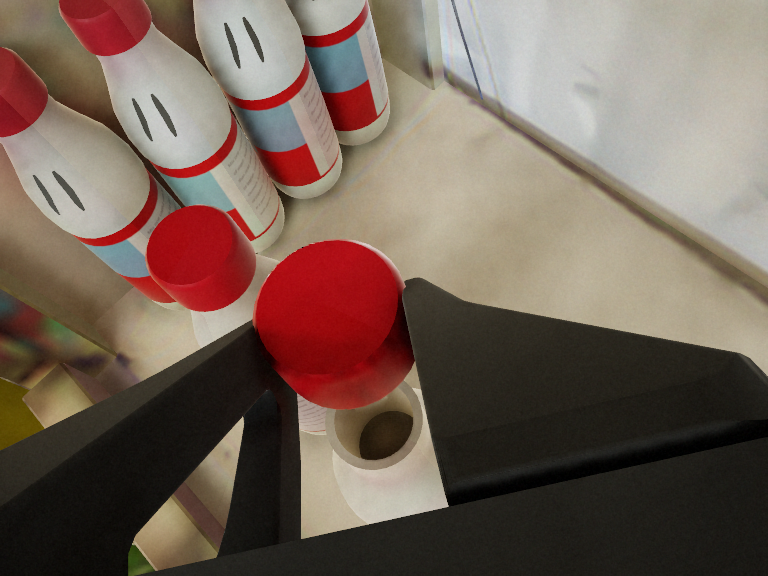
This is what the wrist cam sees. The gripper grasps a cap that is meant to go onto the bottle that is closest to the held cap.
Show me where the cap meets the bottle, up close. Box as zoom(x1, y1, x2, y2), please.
zoom(180, 200, 520, 540)
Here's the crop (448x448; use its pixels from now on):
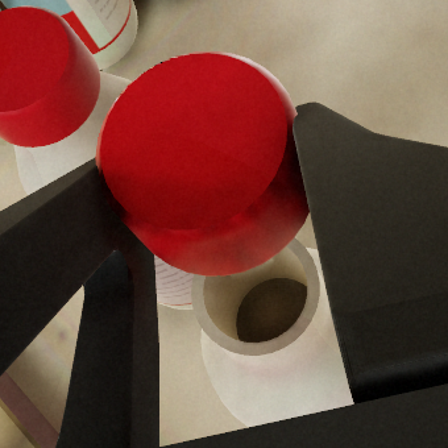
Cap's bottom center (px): [221, 181]
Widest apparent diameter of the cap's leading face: 195 px
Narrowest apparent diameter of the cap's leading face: 175 px
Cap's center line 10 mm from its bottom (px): [201, 152]
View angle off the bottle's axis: 15 deg
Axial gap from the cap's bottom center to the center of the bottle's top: 33.6 mm
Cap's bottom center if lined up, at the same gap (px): [212, 232]
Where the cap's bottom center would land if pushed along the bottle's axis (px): [261, 247]
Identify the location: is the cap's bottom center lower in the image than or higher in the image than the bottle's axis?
Higher
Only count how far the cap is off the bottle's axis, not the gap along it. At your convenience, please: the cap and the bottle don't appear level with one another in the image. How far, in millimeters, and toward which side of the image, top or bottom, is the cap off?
Toward the top, 6.7 mm
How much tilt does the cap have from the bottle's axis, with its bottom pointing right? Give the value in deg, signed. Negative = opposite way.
2
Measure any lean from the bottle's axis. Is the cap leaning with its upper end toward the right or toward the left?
Its upper end is leaning toward the left.
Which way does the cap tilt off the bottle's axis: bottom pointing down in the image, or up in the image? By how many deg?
2 deg down
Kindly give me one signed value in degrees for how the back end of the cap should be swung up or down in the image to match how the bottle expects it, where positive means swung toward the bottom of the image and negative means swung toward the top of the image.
+2°
